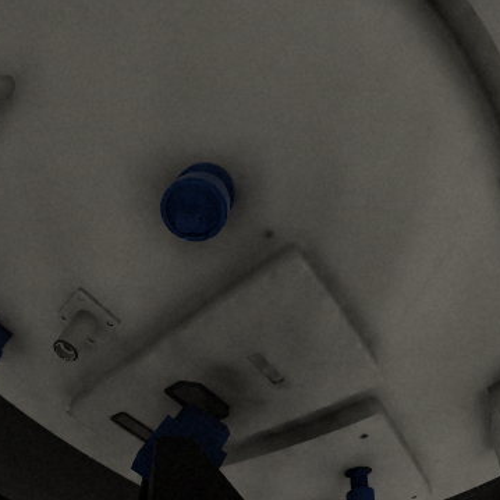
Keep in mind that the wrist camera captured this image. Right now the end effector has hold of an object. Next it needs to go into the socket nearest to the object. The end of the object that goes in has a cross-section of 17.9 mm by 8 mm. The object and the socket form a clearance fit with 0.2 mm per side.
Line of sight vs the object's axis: 50.8°
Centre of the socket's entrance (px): [200, 402]
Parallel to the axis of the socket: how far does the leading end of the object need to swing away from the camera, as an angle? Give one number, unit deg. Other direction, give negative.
-7.7
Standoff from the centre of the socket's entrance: 5.3 mm
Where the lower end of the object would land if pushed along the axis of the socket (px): [209, 408]
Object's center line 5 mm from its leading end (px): [199, 431]
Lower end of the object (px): [206, 421]
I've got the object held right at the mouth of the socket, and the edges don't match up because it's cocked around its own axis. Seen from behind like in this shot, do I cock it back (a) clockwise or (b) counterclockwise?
a
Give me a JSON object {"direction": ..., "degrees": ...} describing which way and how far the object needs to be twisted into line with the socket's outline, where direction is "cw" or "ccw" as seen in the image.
{"direction": "cw", "degrees": 25.0}
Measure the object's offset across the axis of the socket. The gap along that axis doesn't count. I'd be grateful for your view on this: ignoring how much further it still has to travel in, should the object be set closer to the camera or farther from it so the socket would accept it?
closer
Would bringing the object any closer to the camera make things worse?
No
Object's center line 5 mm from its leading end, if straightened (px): [204, 433]
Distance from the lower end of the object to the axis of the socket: 4.3 mm
